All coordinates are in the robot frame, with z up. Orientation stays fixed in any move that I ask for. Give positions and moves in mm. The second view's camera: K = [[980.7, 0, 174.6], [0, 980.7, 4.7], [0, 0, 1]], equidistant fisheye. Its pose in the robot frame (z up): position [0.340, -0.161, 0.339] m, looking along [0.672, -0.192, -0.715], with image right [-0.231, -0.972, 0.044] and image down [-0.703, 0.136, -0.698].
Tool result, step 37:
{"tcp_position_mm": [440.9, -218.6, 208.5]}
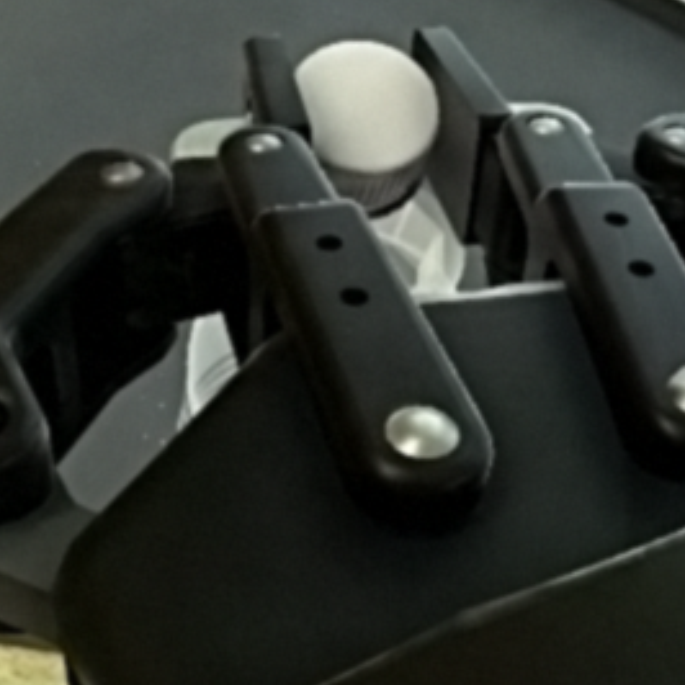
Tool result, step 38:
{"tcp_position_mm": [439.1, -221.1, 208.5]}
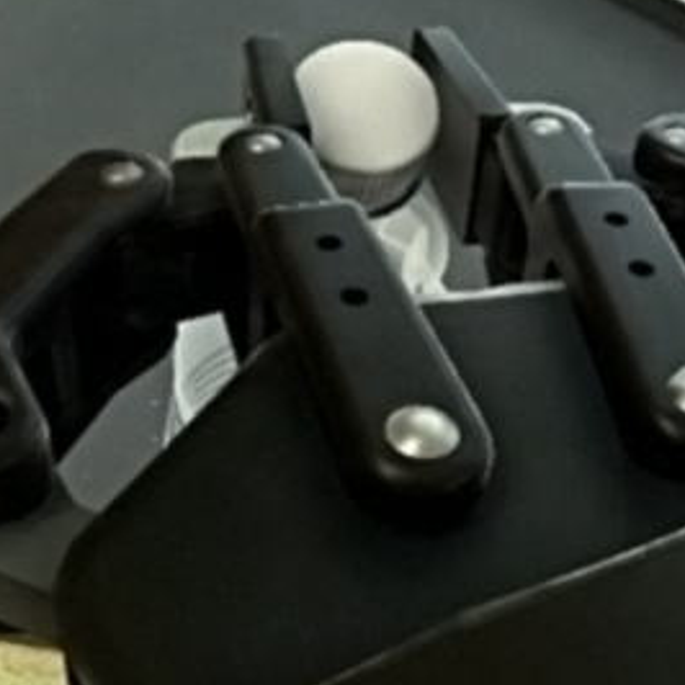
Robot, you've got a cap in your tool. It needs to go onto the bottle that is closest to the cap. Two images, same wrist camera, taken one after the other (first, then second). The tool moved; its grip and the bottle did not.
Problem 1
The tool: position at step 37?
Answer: [440.9, -218.6, 208.5]
